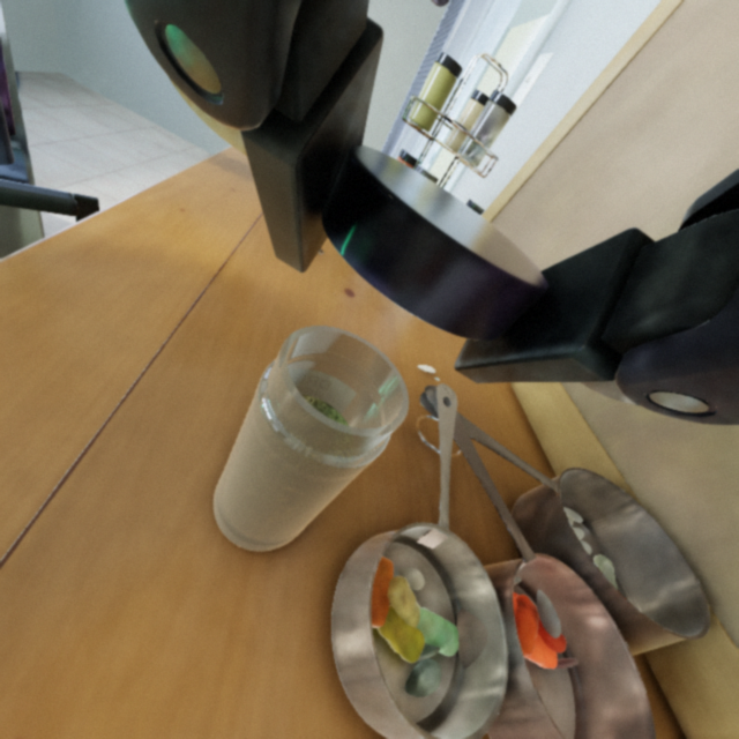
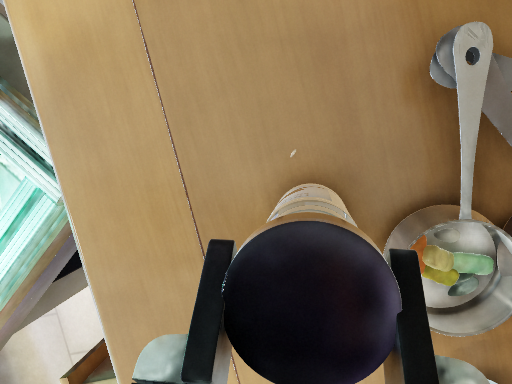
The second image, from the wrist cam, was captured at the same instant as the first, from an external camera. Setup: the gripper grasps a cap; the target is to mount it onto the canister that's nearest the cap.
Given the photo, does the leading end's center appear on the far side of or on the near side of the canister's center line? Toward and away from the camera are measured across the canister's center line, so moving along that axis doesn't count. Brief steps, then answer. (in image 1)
Image 1: leading end at [418, 266], canister at [349, 374]
Image 2: leading end at [308, 291], canister at [310, 261]
Let g be the gap along the axis, d the offset away from image 1's camera, and s the offset to the right in image 1
s ≈ -0.6 mm
In image 1 it looks 27.1 mm out along the axis: 0.77 g + 0.64 d = 27.1
In image 2 it looks 7.9 mm out along the axis: 0.29 g - 0.95 d + 0.11 s = 7.9
Solving: g = 33.6 mm, d = 1.9 mm
Answer: Far side
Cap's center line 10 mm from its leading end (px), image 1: [448, 222]
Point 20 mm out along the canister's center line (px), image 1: [386, 319]
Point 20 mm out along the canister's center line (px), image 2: [309, 280]
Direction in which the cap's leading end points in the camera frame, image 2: [0.14, -0.13, 0.98]
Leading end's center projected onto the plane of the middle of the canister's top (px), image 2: [309, 256]
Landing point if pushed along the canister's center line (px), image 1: [350, 369]
